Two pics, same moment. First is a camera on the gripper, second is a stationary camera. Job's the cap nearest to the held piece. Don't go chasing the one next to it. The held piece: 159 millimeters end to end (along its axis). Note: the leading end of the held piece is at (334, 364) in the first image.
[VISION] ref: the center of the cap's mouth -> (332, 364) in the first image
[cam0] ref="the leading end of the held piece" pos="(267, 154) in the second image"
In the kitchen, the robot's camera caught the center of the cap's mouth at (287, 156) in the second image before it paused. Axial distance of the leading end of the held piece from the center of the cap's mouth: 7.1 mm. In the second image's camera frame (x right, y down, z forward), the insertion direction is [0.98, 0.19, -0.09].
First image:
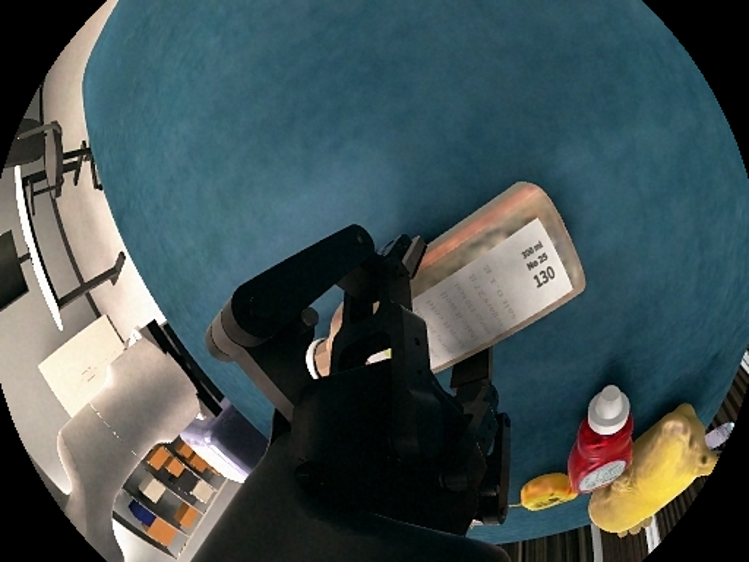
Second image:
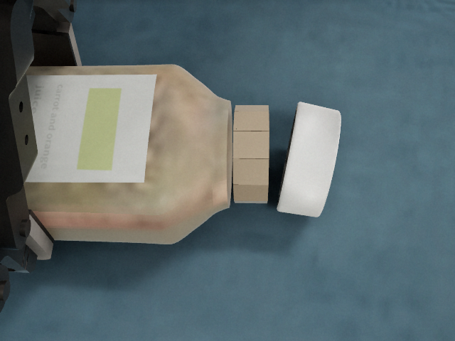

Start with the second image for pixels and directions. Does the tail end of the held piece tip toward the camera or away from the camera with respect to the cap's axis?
toward
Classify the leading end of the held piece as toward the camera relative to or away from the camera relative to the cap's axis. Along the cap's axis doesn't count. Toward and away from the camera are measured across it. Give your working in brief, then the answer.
The second image: leading end at (267, 154), cap at (287, 156)
The first image: leading end at (334, 364), cap at (332, 364)
Let g be the gap along the axis, d the offset away from the second image's camera, and s the offset downward in the second image
s ≈ 0.7 mm
In the second image it looks 7.0 mm out along the axis: 1.0 g + 0.02 d = 7.0
In the first image it looks 1.8 mm out along the axis: 0.79 g + 0.61 d - 0.08 s = 1.8
Solving: g = 7.1 mm, d = -6.2 mm
Answer: toward
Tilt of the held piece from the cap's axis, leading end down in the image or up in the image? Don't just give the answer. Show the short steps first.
Leading end at (267, 154)
50 mm back along its center line: (132, 153)
If it were straight, that would be at (135, 129)
The difference has a component of 24.1 px down in the image
At about 2.69 px/mm, that's 24.1 / 2.69 = 9.0 mm
Its tail end leans asin(9.0 / 50) = 10° that way, so its leading end points up in the image
Answer: up
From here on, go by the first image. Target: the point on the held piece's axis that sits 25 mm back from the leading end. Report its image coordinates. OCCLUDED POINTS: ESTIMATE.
(361, 350)
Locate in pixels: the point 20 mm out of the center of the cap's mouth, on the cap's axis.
(354, 359)
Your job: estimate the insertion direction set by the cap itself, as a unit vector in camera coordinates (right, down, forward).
[-0.85, 0.35, 0.40]
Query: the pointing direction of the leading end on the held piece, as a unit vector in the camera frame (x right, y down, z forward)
[-0.75, 0.51, 0.41]
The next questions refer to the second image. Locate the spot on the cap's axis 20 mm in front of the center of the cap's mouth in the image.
(234, 146)
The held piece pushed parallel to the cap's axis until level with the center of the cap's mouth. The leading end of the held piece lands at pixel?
(287, 158)
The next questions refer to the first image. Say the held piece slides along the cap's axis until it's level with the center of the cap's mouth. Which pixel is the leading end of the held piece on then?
(327, 366)
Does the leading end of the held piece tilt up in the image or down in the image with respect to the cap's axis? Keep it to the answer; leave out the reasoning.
down
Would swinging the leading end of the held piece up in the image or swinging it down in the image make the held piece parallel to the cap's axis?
up
